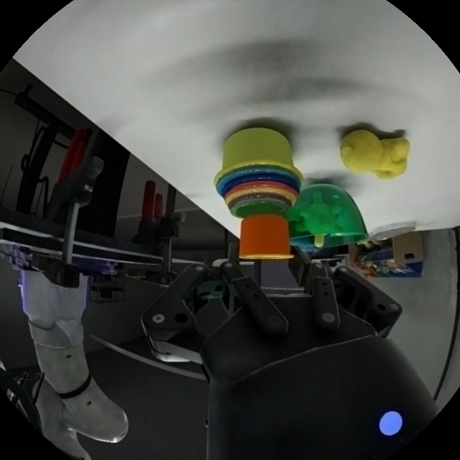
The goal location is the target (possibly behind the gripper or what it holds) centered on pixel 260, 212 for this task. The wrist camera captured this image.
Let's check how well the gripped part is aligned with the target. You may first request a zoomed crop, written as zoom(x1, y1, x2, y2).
zoom(210, 190, 310, 290)
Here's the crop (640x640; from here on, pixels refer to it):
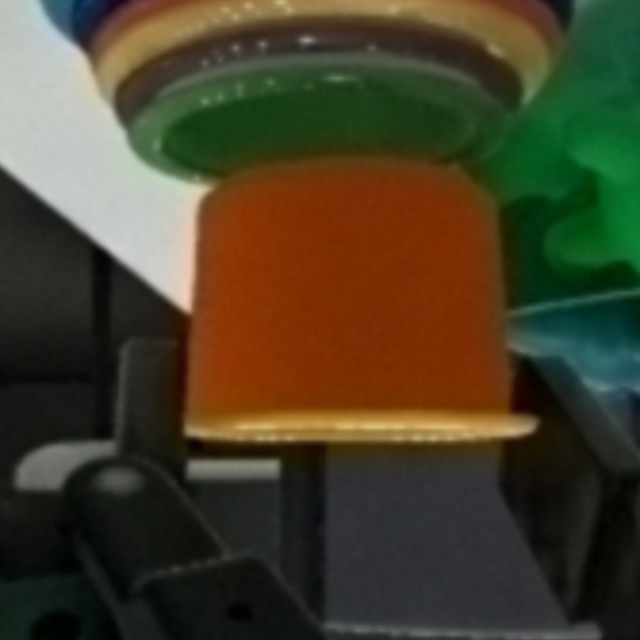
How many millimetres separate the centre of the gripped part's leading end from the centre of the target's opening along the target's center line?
7.1 mm
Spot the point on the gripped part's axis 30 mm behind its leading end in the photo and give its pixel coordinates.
(348, 406)
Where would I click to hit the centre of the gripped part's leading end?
(347, 191)
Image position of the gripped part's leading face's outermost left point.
(205, 193)
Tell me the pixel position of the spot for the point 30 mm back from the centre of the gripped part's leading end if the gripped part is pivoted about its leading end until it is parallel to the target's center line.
(352, 405)
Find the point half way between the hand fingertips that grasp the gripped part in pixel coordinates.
(339, 401)
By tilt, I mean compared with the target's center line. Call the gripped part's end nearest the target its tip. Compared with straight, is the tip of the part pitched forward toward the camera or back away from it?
The tip is pitched forward toward the camera.
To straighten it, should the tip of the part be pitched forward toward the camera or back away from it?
The tip should be pitched back away from the camera.
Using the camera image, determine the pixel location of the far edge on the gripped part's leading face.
(346, 220)
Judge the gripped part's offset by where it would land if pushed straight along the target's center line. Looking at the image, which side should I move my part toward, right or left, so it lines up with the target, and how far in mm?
Left, 3.7 mm
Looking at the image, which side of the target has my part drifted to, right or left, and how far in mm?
Right, 3.7 mm
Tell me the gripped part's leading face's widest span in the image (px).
283 px
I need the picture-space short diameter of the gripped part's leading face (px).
67 px
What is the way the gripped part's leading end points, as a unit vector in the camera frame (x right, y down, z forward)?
[0.02, -0.98, 0.18]
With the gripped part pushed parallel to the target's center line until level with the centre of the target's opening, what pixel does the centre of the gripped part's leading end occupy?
(345, 142)
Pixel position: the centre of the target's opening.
(319, 147)
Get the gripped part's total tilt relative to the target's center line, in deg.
2.2°
